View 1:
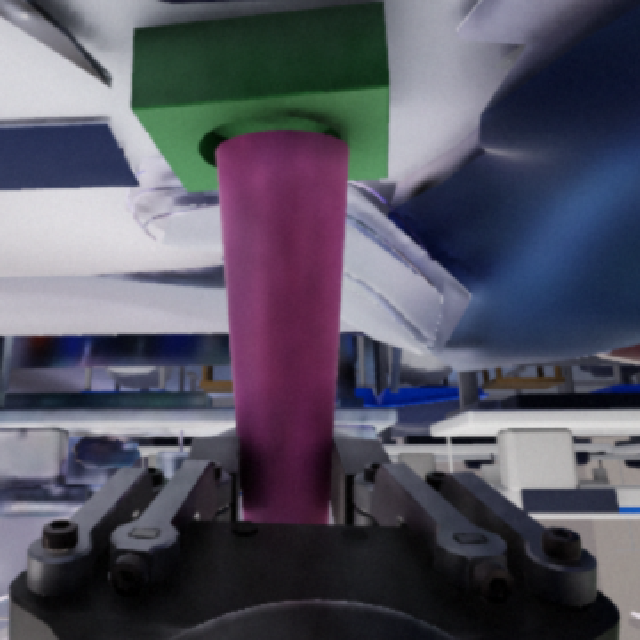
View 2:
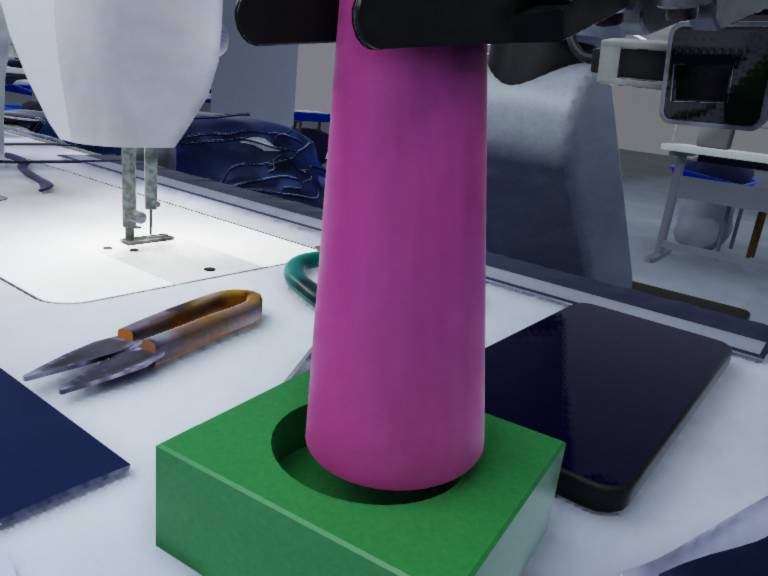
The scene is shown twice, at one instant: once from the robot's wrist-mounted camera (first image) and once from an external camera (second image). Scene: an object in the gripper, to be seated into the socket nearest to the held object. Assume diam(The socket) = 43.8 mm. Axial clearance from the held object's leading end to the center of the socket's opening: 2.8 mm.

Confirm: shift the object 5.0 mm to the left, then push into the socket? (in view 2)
Not yet. Tilt the object's back end 4° to the right and 4° further from the camera, pivoting on its leading end. Then make that move, and push it straight in.
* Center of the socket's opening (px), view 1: [270, 149]
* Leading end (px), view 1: [282, 152]
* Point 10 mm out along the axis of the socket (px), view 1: [271, 179]
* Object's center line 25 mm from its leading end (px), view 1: [282, 234]
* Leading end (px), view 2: [394, 431]
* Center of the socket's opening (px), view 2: [370, 442]
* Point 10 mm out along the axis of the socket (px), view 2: [375, 402]
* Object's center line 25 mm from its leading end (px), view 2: [399, 330]
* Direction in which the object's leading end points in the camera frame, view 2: [-0.03, 0.93, 0.36]
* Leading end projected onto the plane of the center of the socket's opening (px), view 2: [393, 443]
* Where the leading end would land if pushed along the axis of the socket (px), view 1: [282, 143]
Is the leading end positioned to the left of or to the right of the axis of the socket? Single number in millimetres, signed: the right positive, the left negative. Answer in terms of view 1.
3.4
